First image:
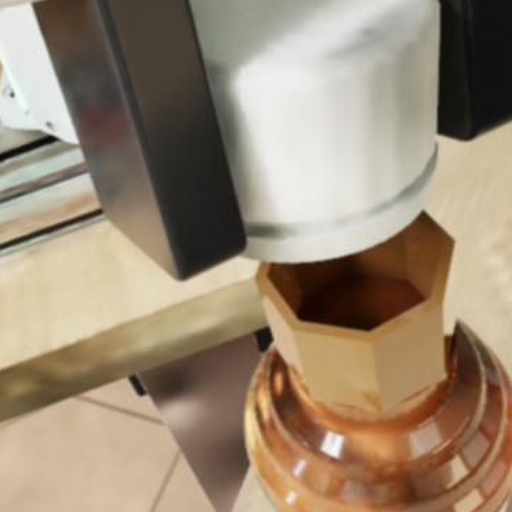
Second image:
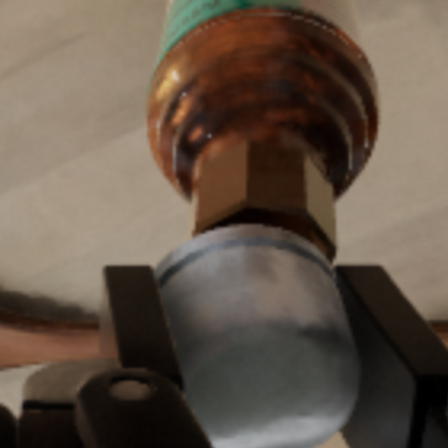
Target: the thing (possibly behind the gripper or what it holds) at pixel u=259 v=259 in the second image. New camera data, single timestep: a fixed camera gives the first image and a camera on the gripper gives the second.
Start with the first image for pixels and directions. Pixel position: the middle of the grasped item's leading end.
(295, 173)
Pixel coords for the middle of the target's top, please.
(353, 259)
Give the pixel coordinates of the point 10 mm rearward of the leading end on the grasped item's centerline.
(290, 94)
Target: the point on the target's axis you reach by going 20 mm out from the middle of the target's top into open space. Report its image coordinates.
(333, 140)
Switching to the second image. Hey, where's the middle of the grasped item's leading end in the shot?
(237, 305)
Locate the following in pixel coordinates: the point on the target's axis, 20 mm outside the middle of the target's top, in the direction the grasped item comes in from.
(258, 345)
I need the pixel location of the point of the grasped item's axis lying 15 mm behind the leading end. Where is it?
(254, 373)
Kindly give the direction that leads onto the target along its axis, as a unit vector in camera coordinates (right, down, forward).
[0.16, -0.63, 0.76]
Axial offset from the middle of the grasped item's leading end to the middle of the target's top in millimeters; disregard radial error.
15 mm
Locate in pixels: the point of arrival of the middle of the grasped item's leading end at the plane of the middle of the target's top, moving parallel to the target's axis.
(239, 241)
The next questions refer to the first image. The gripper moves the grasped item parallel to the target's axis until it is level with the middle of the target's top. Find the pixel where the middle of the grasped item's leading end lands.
(313, 259)
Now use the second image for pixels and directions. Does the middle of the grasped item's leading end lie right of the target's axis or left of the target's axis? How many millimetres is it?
3 mm left
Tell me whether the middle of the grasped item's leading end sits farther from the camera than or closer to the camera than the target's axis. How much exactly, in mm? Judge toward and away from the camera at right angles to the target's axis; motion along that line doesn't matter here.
4 mm closer
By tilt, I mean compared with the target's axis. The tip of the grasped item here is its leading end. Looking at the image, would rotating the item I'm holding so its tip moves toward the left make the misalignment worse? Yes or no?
Yes
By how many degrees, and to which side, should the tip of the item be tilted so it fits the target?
10.0° to the right
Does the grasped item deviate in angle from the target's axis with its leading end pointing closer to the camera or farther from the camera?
Farther
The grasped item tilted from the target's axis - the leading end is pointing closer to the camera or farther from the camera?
Farther
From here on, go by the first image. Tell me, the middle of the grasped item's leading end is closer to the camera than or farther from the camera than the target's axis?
Farther
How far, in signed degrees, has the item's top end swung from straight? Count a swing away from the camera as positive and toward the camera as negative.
+7.7°
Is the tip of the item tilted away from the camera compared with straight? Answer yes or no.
no
